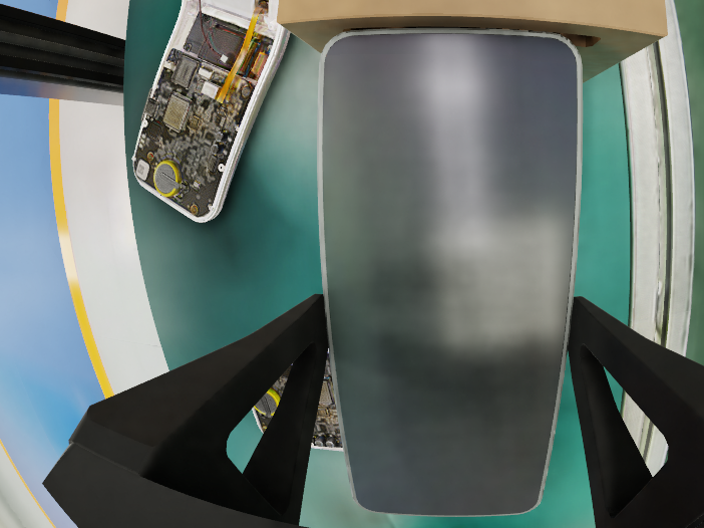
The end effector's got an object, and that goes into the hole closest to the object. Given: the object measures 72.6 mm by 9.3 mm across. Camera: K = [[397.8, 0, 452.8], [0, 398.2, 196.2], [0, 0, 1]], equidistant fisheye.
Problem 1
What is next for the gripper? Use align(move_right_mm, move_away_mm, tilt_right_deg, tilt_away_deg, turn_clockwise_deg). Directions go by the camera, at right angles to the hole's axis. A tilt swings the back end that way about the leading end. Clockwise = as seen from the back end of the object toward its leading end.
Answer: align(6.2, 4.8, -1, -1, -1)
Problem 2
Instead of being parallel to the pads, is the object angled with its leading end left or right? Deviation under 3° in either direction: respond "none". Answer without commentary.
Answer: none
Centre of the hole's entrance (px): (472, 33)
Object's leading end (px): (450, 31)
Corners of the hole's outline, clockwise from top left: (341, 29), (602, 37), (590, 47), (351, 40)
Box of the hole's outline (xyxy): [341, 29, 602, 47]
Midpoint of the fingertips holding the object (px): (448, 314)
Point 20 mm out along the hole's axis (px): (471, 100)
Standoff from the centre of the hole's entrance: 1 mm
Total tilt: 1°
